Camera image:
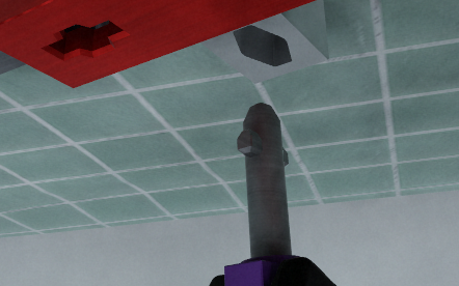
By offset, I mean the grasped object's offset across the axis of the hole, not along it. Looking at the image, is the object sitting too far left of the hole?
Yes
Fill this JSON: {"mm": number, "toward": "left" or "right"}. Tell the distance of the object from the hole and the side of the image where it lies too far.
{"mm": 1.4, "toward": "left"}
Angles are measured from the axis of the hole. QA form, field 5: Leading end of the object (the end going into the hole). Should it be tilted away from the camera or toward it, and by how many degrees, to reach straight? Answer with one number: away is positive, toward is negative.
3°
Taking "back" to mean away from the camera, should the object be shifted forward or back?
back
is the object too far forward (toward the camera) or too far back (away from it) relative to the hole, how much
too far forward, 1.5 mm
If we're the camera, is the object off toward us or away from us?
toward us
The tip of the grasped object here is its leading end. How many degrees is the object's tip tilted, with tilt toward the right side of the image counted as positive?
-2°
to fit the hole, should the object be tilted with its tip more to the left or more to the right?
right
